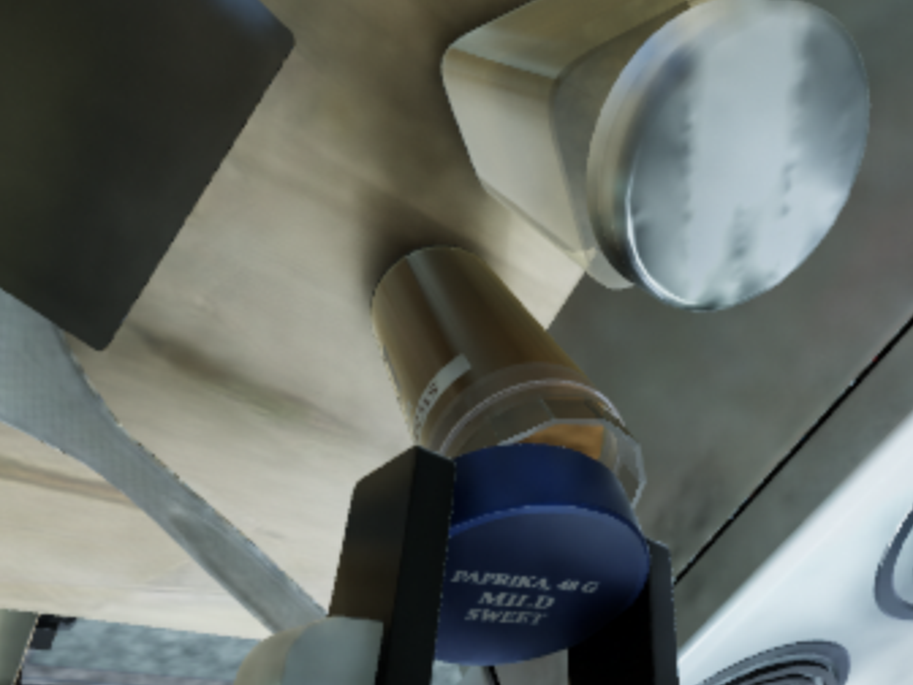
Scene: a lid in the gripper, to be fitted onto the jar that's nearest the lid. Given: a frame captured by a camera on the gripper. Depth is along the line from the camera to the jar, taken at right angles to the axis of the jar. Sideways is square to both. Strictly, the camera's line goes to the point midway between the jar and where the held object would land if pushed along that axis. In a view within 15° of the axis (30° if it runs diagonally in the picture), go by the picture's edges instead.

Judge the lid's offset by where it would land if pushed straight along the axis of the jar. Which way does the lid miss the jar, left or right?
left
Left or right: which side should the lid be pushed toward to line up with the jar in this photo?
right
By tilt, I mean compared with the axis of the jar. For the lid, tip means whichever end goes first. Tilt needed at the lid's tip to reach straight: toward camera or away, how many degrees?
Away, 3°
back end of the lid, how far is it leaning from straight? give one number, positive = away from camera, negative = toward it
+3°
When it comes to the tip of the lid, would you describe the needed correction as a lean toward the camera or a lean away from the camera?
Away
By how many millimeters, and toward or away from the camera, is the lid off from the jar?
5.3 mm toward the camera.
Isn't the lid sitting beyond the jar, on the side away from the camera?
No
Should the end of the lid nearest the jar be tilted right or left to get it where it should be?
left
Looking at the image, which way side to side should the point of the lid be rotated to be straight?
Left
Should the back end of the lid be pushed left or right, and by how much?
Right, 9°
